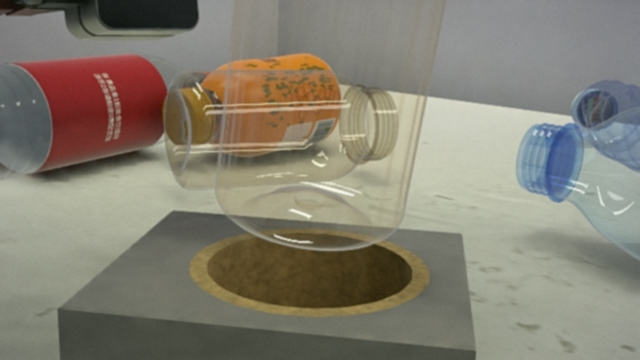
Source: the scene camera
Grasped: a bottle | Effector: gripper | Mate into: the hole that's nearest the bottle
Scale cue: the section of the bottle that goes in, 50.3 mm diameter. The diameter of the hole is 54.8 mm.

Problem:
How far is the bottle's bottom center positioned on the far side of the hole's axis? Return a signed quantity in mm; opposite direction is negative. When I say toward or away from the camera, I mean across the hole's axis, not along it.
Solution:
2.0
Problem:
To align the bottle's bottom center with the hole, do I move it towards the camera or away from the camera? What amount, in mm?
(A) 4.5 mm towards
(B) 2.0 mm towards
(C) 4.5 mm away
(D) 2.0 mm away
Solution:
B
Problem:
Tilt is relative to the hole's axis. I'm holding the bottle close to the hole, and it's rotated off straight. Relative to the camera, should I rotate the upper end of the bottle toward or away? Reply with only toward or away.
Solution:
away
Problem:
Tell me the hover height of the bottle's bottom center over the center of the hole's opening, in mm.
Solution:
12.9 mm
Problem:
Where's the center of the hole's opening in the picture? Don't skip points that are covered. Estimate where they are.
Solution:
[310, 265]
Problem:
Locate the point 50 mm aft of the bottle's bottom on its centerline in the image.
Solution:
[334, 32]
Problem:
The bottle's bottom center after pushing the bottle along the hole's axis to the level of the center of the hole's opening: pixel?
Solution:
[305, 263]
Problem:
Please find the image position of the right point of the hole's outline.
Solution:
[412, 269]
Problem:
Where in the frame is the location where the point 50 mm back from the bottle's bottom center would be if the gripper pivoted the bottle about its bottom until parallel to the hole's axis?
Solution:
[314, 27]
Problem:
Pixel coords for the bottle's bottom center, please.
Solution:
[307, 217]
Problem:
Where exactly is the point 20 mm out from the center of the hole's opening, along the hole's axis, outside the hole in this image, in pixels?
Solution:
[312, 194]
